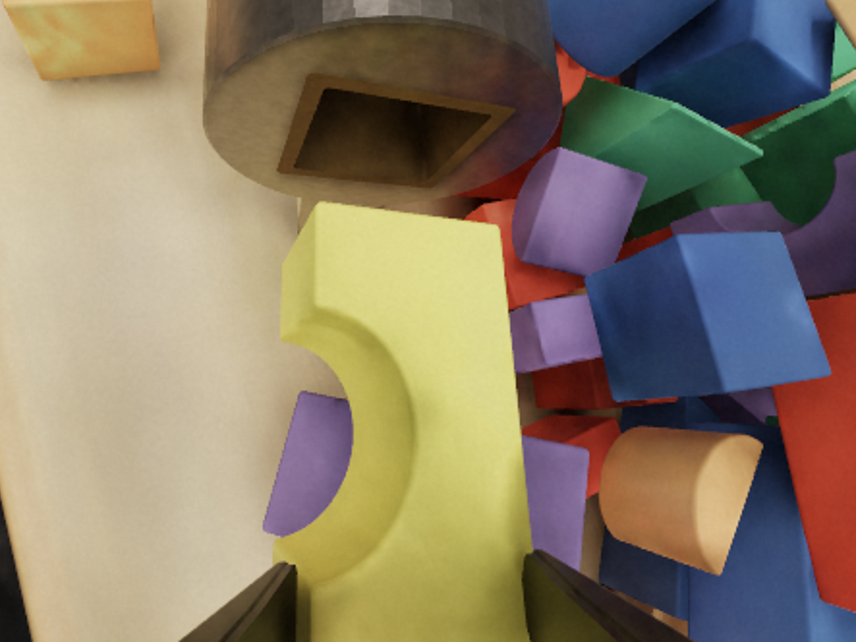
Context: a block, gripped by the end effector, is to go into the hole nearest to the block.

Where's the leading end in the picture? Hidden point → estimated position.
(382, 244)
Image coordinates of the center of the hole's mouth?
(385, 144)
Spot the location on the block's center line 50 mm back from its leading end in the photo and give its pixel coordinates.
(390, 502)
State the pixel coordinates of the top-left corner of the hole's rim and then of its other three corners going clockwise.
(324, 86), (493, 115), (425, 182), (293, 168)
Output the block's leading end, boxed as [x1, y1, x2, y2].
[281, 197, 501, 274]
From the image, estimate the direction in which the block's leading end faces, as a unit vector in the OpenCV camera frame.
[-0.04, -0.95, 0.30]
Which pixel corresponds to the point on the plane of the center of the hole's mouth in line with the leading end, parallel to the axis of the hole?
(376, 130)
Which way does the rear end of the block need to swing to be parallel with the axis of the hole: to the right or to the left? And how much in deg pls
right, 1°
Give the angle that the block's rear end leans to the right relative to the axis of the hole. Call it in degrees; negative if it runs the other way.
-1
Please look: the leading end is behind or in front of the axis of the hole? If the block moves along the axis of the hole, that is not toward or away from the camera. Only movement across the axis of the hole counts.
in front
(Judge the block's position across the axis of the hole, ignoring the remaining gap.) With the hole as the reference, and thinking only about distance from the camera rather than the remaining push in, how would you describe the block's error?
Closer to the camera than the target
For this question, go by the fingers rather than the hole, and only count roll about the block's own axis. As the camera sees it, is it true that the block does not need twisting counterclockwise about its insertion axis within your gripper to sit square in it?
No
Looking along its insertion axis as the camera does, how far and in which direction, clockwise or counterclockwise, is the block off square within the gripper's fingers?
It's 22° clockwise off square in the fingers.
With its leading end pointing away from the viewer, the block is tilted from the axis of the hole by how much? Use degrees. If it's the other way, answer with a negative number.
4
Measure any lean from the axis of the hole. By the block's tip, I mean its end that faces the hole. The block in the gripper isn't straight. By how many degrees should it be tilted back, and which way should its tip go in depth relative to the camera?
4°, tip toward the camera
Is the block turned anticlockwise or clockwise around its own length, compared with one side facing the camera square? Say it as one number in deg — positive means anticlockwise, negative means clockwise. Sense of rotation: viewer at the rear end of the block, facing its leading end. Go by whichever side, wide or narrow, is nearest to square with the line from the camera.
-21
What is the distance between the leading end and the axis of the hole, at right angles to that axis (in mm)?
7 mm
